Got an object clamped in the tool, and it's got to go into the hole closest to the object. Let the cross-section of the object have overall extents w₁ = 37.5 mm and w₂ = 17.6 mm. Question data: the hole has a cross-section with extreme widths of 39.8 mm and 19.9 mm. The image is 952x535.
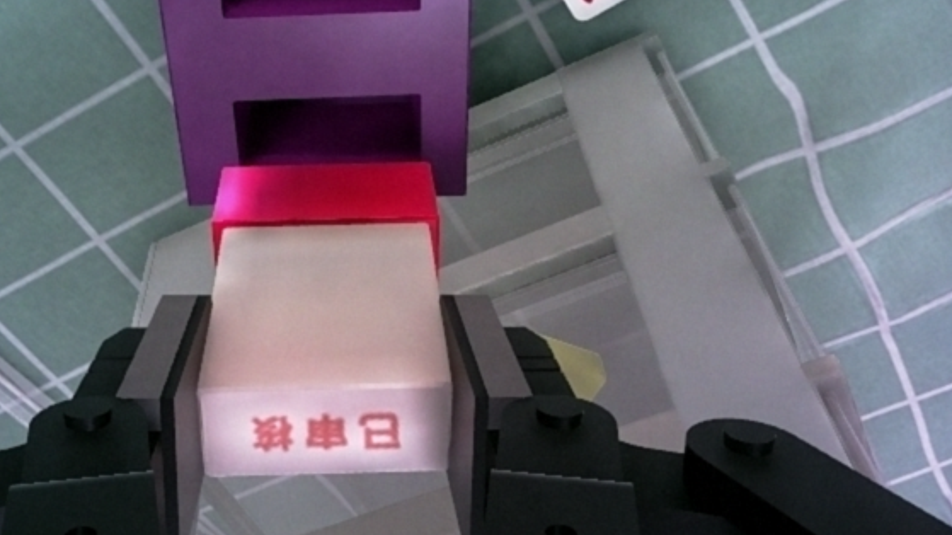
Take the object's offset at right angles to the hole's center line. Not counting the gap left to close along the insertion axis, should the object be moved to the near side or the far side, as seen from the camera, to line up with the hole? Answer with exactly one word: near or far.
far
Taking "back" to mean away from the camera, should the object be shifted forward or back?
back
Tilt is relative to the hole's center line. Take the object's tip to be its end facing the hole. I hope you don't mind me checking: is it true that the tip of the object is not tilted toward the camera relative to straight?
Yes
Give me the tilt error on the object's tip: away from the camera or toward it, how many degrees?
Away from the camera, 7°
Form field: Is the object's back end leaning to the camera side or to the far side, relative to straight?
The back end leans 7° to the camera side.
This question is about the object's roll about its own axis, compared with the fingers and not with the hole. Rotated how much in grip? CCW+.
+2°
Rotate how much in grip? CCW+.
-2°
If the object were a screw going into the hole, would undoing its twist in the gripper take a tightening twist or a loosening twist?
It would take a tightening twist of 2 degrees.
